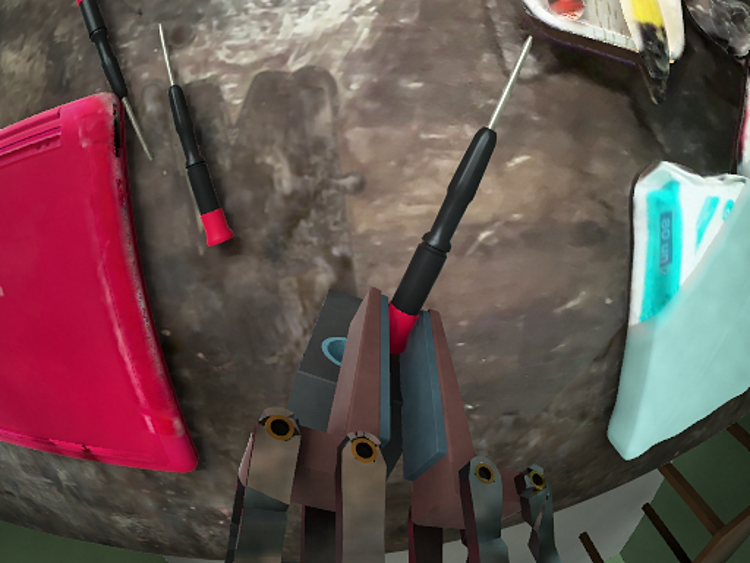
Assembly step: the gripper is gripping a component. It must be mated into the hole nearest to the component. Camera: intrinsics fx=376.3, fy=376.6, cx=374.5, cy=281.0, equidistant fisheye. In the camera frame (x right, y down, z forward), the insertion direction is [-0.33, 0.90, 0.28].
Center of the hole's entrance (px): (352, 353)
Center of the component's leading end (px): (386, 343)
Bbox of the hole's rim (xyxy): [327, 340, 376, 369]
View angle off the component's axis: 65°
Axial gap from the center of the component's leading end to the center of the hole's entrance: 8.6 mm
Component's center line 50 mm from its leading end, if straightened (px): (437, 217)
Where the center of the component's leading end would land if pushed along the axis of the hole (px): (379, 362)

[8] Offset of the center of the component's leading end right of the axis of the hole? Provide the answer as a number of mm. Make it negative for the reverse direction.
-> 10.7

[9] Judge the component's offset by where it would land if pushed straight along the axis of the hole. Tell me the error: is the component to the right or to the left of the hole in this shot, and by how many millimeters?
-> To the right, 10.7 millimeters

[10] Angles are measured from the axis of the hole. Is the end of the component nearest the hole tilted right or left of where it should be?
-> left

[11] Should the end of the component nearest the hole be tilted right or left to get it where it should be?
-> right

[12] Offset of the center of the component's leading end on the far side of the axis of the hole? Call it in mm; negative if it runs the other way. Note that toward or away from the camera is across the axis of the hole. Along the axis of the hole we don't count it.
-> 1.8
